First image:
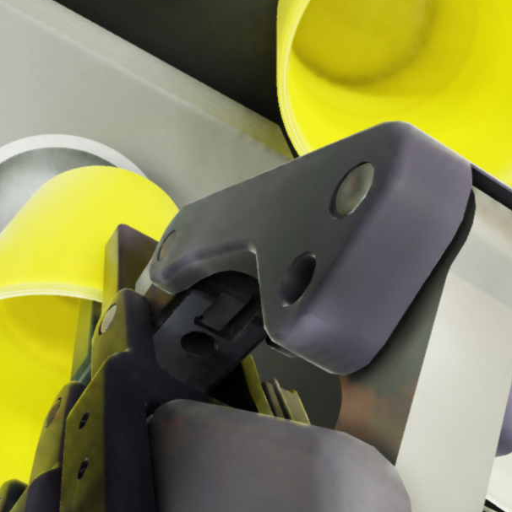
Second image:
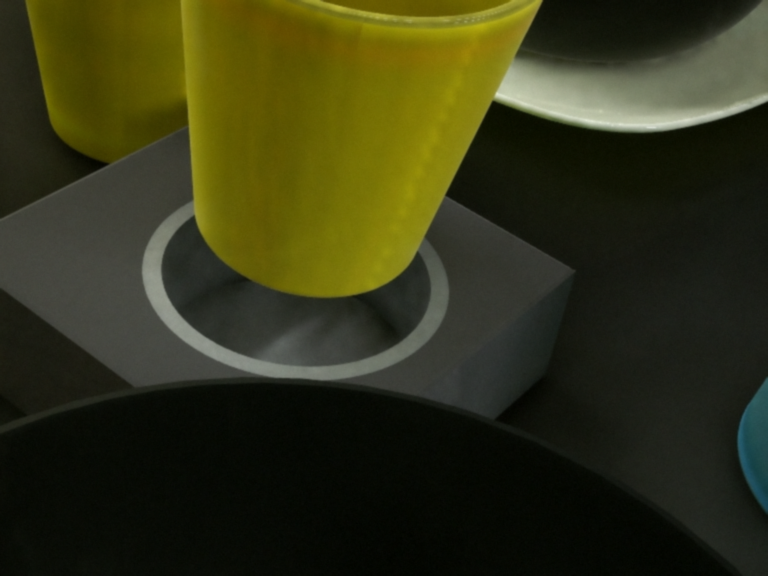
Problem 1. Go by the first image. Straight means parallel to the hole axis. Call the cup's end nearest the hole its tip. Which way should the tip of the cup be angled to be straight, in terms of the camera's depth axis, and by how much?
Away from the camera, 4.2°
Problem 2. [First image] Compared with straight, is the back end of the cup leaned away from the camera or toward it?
Away from the camera
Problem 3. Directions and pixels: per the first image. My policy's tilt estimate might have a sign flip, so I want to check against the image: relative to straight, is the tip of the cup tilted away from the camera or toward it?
The tip is tilted toward the camera.
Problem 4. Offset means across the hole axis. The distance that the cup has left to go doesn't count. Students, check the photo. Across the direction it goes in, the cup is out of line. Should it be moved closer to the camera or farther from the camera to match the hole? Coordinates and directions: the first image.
Farther
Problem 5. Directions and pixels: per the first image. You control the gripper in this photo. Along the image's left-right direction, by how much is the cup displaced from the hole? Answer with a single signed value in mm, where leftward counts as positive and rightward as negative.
-14 mm
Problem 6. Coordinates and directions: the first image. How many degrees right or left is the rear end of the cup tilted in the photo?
1.6° left.
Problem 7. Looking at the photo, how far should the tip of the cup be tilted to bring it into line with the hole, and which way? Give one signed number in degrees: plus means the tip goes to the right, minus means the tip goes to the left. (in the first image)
-1.6°
